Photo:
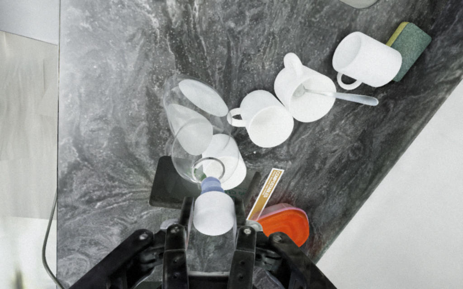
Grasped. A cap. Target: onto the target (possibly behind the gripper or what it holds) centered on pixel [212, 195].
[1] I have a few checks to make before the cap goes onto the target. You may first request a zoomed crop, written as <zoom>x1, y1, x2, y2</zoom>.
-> <zoom>170, 160, 270, 260</zoom>
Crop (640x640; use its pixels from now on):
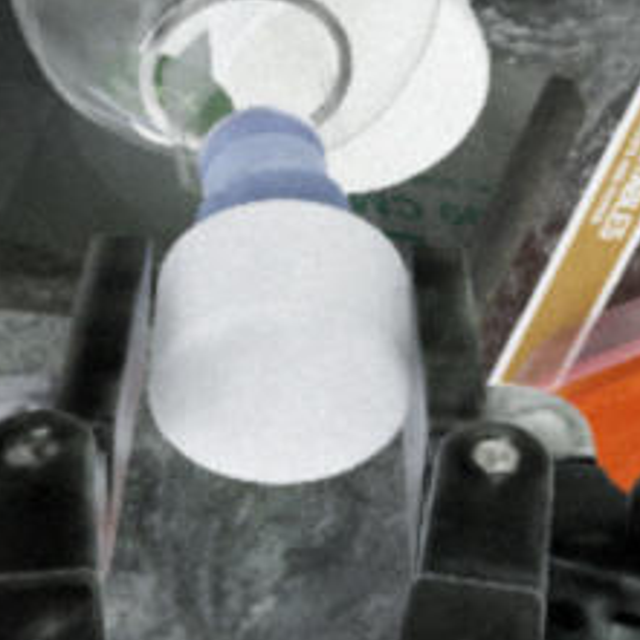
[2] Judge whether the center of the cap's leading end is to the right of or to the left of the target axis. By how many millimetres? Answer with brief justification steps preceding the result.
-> Leading end at [283, 291], target at [273, 229]
Gap along the axis ≈ 9.0 mm
Pushed straight on, it lands at [275, 241]
Its miss has a component of 0.1 px right
Scale that way ≈ 7.63 px/mm
Offset = 0.1 / 7.63 = 0.0 mm
Answer: 0.0 mm
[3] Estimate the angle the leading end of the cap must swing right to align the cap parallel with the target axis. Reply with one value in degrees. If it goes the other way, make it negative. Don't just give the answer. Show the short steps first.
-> Leading end at [283, 291]
10 mm back along its center line: [282, 352]
If it were straight, that would be at [292, 351]
The difference has a component of 10.8 px left
At about 8.25 px/mm, that's 10.8 / 8.25 = 1.3 mm
Its back end leans asin(1.3 / 10) = 7° that way, so its leading end points right
Answer: -7
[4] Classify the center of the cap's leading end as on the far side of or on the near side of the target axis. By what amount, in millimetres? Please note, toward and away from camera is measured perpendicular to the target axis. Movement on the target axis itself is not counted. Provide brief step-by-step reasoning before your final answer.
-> Leading end at [283, 291], target at [273, 229]
Gap along the axis ≈ 9.0 mm
Pushed straight on, it lands at [275, 241]
Its miss has a component of 12.9 px to the far side
Scale that way ≈ 5.54 px/mm
Offset = 12.9 / 5.54 = 2.3 mm
Answer: Far side, 2.3 mm
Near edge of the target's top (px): [264, 169]
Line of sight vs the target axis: 44°
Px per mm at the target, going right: 7.6
